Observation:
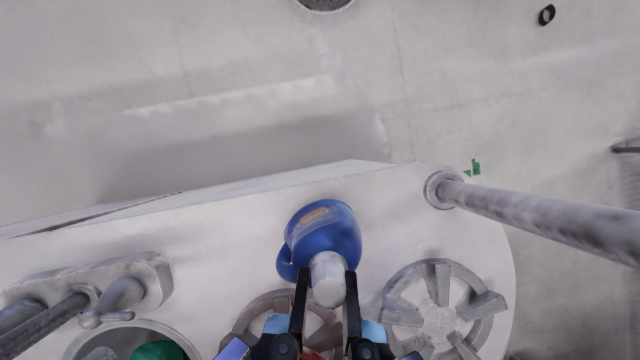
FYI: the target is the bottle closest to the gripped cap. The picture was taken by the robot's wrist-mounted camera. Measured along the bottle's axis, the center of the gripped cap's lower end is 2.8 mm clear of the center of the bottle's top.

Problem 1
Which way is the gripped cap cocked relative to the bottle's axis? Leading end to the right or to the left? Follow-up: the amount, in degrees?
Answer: 2° right
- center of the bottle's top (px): [327, 266]
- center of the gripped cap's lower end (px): [327, 269]
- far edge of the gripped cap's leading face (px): [330, 287]
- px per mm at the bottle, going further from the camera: 1.5
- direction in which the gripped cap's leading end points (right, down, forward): [-0.02, -0.19, 0.98]
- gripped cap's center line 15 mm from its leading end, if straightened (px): [329, 282]
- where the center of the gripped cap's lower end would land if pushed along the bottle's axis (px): [327, 267]
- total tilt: 5°
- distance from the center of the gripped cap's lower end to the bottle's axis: 0.04 cm
